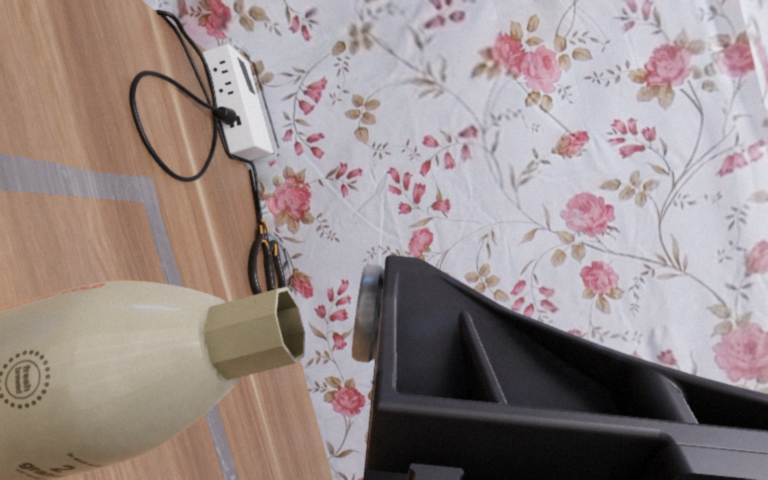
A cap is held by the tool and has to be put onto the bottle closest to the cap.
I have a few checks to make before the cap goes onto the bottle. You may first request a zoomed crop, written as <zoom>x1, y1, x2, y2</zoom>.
<zoom>230, 240, 420, 430</zoom>
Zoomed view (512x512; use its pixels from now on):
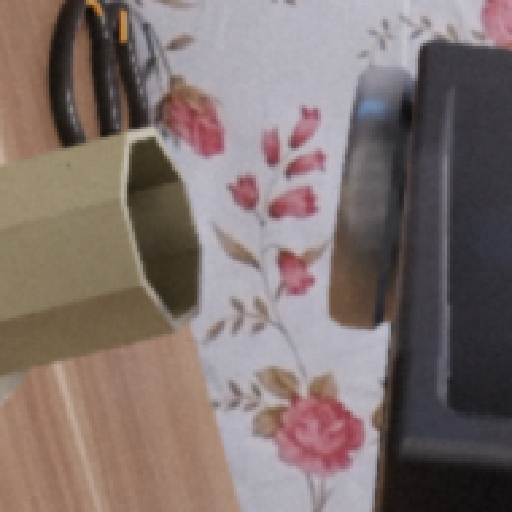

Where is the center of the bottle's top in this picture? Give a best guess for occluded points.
(164, 225)

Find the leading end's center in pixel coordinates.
(345, 192)

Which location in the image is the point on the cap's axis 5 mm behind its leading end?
(384, 197)

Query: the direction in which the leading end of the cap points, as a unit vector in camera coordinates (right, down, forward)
[-0.99, -0.12, 0.02]

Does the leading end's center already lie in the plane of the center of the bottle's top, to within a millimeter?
No

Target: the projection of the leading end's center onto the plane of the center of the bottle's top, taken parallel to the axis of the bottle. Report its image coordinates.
(167, 238)

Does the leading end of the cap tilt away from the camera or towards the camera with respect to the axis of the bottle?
Towards

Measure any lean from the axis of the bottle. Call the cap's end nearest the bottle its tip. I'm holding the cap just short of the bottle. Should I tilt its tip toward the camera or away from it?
Away from the camera.

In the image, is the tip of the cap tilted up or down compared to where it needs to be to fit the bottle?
up
